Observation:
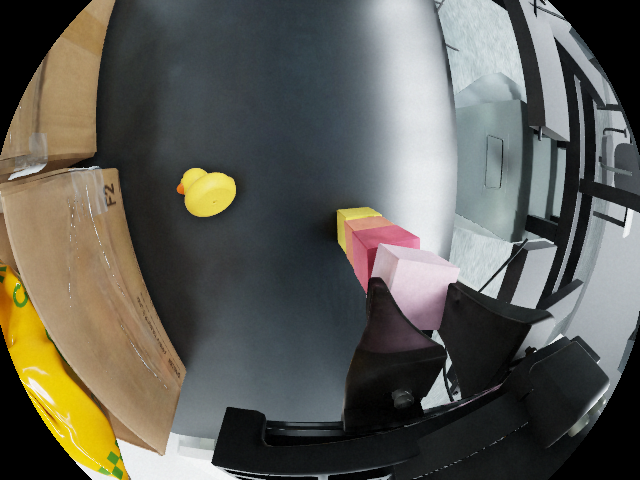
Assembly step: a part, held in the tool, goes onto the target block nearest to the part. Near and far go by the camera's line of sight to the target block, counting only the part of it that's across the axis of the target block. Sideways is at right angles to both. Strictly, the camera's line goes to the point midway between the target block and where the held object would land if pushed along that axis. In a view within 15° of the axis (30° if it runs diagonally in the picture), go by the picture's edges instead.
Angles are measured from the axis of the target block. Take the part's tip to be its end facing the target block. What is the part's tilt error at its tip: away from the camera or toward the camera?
The tip is off by 11.3° away from the camera.
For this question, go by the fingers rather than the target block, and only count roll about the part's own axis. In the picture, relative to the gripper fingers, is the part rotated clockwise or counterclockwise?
It's rotated clockwise.
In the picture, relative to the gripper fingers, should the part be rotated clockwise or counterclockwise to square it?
It should be rotated counterclockwise.
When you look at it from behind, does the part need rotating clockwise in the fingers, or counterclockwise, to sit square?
counterclockwise
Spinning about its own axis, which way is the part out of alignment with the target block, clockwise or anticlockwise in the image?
It's out clockwise.
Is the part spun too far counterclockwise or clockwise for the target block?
Clockwise
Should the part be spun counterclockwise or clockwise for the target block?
Counterclockwise
